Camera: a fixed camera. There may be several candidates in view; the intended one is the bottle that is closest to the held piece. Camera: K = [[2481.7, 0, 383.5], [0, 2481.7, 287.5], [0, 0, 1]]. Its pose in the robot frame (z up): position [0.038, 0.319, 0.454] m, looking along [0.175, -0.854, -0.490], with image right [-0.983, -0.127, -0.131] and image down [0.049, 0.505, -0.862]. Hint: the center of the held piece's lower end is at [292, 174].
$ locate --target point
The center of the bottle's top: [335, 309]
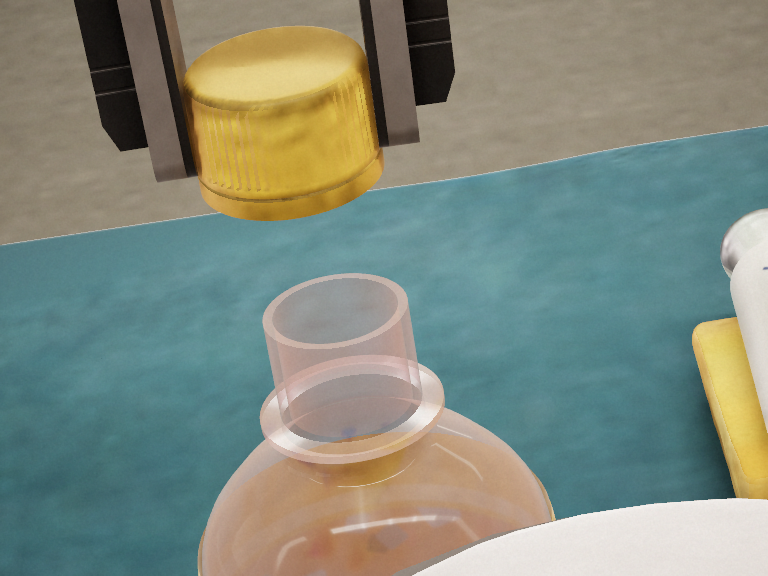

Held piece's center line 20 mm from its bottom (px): [273, 64]
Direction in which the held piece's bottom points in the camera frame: [0.14, 0.85, 0.51]
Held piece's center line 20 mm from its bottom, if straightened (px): [273, 63]
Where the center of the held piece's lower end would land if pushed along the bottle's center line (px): [317, 326]
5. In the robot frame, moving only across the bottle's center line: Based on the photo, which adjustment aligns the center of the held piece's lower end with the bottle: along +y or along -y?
-y
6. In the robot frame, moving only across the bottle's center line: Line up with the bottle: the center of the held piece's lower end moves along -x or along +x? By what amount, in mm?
-x, 2.2 mm
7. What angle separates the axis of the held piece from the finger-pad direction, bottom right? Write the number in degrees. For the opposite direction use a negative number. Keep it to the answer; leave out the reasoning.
0
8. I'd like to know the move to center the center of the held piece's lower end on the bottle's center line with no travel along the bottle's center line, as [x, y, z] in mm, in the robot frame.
[-2.2, -5.3, 0.0]
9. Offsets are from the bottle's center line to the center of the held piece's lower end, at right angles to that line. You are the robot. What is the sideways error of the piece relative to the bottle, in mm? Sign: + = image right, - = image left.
-3.3 mm
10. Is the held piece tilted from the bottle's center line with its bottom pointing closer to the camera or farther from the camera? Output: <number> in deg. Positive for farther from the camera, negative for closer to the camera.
+1
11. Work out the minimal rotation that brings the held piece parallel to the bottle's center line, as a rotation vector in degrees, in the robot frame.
[1, 0, 0]
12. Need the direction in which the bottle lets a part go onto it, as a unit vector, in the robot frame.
[0.00, 0.00, -1.00]
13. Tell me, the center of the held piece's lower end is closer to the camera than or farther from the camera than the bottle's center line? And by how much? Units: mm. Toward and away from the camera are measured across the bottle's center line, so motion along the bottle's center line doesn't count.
Closer, 4.6 mm
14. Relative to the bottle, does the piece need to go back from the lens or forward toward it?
Back from the lens, 4.6 mm.
